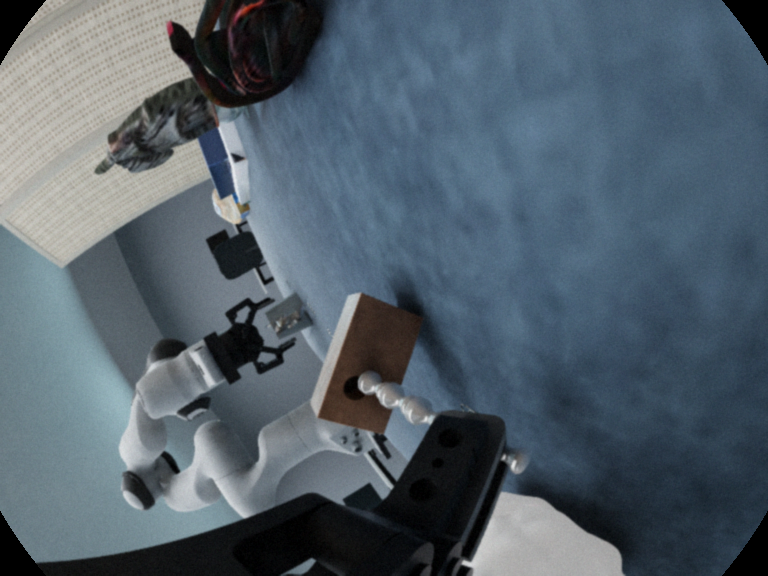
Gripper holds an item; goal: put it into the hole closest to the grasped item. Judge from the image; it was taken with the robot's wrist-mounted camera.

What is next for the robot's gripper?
Tilt the item's back end 17 degrees left and 9 degrees up in the image, pivoting on its leading end. Shift the item 4.8 mm left and 3.5 mm down in the image. Then guide it straight in.
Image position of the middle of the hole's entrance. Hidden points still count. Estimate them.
(355, 388)
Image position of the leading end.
(367, 381)
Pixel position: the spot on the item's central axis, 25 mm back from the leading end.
(403, 401)
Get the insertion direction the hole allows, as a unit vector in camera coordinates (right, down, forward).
[-0.36, 0.08, 0.93]
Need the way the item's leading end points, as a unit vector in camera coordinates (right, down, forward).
[-0.60, -0.09, 0.79]
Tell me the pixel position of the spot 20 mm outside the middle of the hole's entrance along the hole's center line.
(369, 399)
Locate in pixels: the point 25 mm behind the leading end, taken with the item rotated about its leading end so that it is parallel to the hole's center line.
(387, 394)
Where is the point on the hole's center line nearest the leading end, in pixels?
(357, 389)
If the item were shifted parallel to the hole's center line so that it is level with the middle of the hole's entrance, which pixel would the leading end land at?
(365, 380)
